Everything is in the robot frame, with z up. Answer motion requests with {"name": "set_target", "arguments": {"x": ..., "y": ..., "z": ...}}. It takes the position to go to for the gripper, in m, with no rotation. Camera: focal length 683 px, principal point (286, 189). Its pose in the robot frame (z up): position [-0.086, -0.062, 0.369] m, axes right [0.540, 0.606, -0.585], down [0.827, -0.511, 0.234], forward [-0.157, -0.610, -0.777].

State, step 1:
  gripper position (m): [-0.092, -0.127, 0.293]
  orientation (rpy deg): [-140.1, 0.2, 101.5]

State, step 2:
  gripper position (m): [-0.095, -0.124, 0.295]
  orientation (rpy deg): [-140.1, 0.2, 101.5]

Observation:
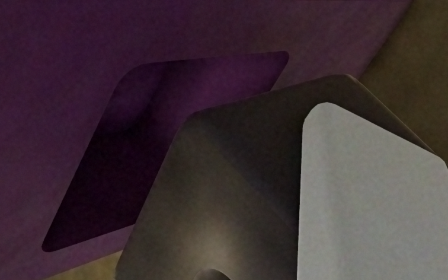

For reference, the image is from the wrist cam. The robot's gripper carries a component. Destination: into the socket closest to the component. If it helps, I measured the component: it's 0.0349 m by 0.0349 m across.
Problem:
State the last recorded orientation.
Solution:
[-140.1, 0.2, 101.5]
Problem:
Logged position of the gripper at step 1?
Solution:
[-0.092, -0.127, 0.293]
